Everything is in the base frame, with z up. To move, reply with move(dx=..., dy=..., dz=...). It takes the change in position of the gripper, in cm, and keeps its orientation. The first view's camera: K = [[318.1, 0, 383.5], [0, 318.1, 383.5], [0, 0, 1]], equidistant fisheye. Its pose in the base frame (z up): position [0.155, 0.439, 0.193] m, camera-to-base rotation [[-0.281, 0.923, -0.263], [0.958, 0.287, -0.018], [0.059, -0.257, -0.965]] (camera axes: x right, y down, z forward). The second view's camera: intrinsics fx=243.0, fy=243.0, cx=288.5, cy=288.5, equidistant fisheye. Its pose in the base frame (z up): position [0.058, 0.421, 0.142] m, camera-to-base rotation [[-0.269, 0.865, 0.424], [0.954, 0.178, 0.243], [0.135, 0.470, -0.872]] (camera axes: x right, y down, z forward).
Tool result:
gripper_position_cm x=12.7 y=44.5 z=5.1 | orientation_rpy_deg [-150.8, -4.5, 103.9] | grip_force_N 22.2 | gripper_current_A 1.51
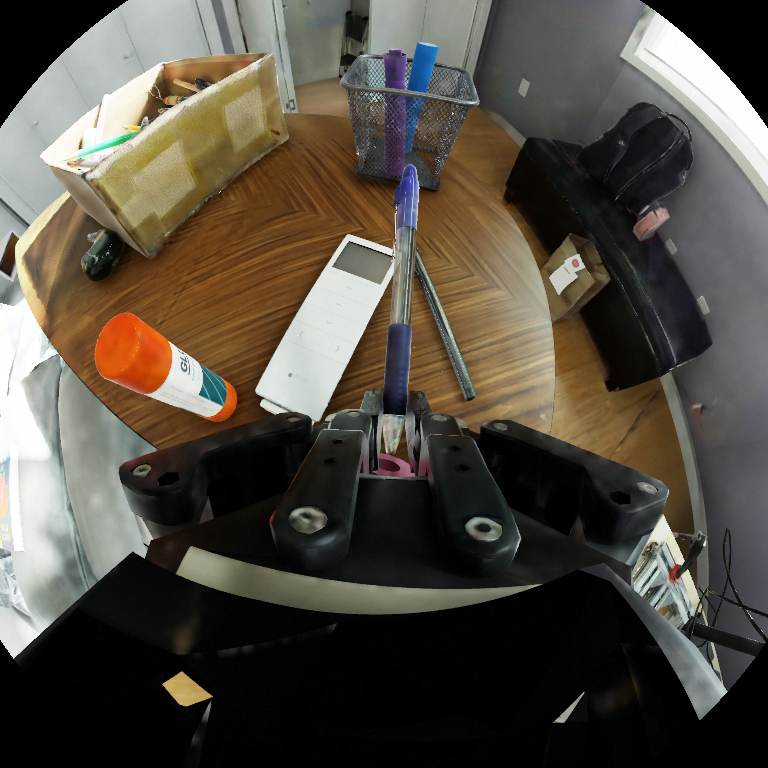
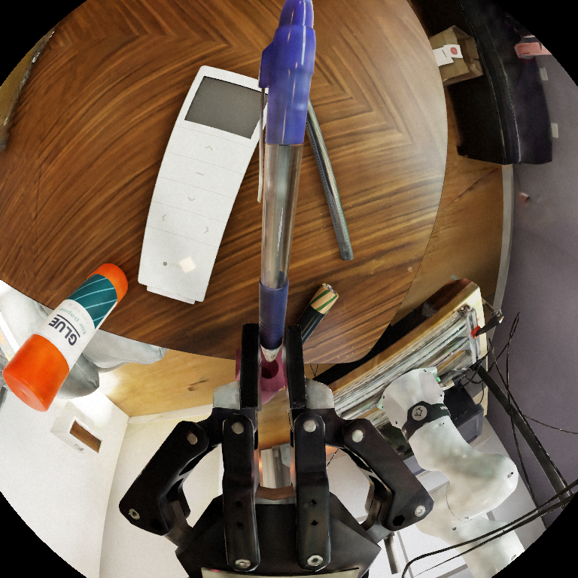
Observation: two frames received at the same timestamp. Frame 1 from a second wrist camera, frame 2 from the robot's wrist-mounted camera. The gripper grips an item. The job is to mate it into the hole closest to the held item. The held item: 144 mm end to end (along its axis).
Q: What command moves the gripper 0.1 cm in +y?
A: move(dx=0.0, dy=0.1, dz=0.0)
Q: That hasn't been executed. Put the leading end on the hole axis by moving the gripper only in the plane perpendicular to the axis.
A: move(dx=0.1, dy=0.0, dz=0.3)
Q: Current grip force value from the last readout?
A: 22.2 N
